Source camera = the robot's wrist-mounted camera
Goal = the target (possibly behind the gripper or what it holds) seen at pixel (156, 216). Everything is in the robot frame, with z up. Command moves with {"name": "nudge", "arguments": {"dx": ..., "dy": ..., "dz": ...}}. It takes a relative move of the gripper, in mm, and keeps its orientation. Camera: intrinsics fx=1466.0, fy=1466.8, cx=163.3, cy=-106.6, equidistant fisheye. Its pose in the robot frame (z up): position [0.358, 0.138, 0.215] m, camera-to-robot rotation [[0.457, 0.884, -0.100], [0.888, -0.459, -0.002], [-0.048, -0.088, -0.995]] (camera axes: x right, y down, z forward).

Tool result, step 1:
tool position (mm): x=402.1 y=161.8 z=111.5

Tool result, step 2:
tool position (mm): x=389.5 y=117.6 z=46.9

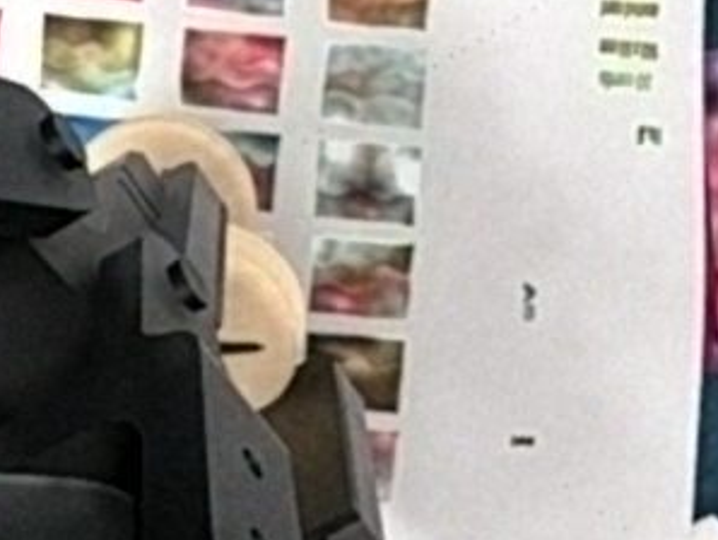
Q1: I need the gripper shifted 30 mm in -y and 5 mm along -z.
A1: {"name": "nudge", "arguments": {"dx": 0.0, "dy": -30.0, "dz": -5.0}}
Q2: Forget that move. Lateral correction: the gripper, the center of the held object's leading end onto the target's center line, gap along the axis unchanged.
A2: {"name": "nudge", "arguments": {"dx": -11.7, "dy": -0.8, "dz": 0.0}}
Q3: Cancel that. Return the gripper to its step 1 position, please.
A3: {"name": "nudge", "arguments": {"dx": 12.6, "dy": 44.2, "dz": 64.6}}
